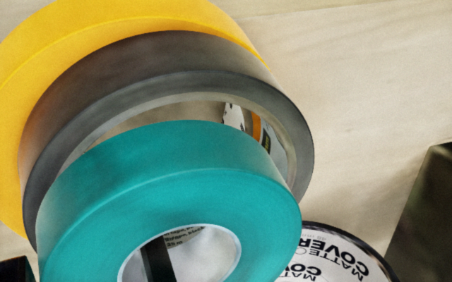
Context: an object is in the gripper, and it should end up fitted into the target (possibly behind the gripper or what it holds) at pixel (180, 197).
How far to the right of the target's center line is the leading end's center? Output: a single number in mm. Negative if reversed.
-6.4

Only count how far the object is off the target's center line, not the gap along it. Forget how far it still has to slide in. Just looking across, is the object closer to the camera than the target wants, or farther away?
closer

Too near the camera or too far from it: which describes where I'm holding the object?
Too near the camera.

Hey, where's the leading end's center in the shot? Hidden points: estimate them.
(164, 215)

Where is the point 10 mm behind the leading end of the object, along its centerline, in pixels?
(172, 240)

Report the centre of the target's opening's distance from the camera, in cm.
16.5 cm

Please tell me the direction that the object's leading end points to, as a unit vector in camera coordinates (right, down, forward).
[-0.33, -0.63, 0.71]

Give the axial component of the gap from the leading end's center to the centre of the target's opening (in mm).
7.8

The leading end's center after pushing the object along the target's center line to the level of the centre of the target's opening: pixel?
(157, 197)
